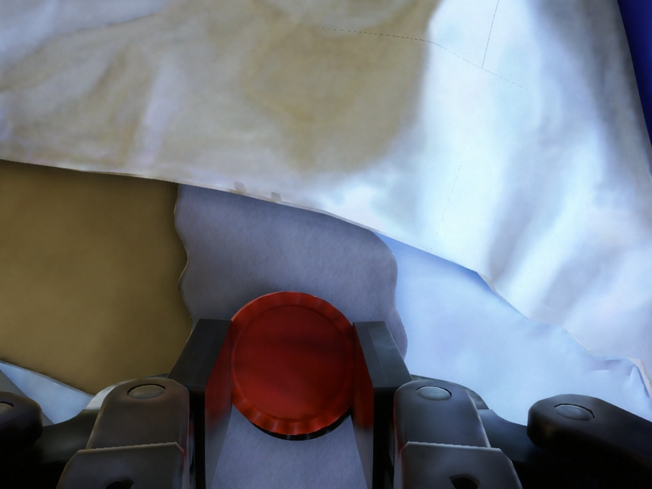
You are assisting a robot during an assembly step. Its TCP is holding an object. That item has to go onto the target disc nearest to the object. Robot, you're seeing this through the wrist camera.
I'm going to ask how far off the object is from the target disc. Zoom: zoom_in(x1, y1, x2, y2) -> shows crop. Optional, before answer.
zoom_in(160, 209, 440, 489)
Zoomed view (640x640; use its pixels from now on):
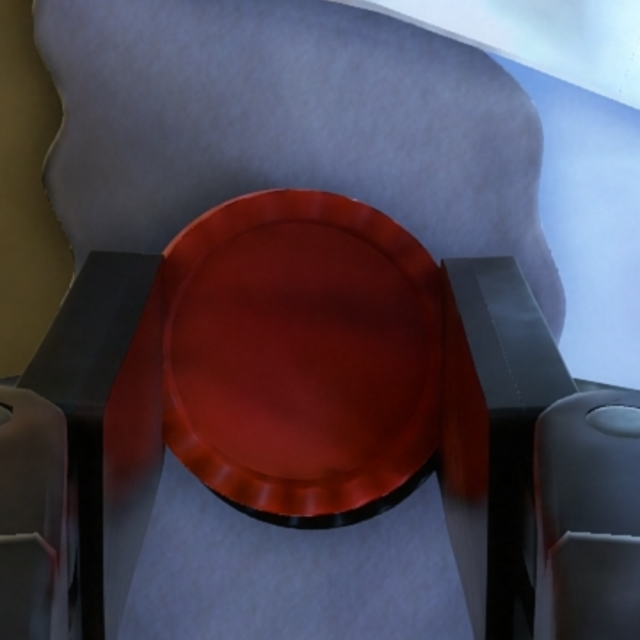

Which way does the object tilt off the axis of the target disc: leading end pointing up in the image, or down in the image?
Down

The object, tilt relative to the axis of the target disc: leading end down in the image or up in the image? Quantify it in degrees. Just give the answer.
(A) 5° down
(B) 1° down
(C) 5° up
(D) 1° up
A

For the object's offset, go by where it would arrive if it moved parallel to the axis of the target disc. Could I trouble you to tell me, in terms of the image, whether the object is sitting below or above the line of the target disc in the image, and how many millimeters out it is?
Above, 5.0 mm

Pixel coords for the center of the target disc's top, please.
[314, 382]

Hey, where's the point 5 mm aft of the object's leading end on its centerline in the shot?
[293, 352]

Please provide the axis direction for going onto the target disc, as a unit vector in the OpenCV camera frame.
[-0.05, -0.05, 1.00]

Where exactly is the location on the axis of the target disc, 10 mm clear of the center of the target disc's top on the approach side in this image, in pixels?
[314, 411]

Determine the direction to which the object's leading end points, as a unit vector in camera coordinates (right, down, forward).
[-0.05, 0.04, 1.00]

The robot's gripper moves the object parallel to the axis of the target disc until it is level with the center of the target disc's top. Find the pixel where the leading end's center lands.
[294, 335]
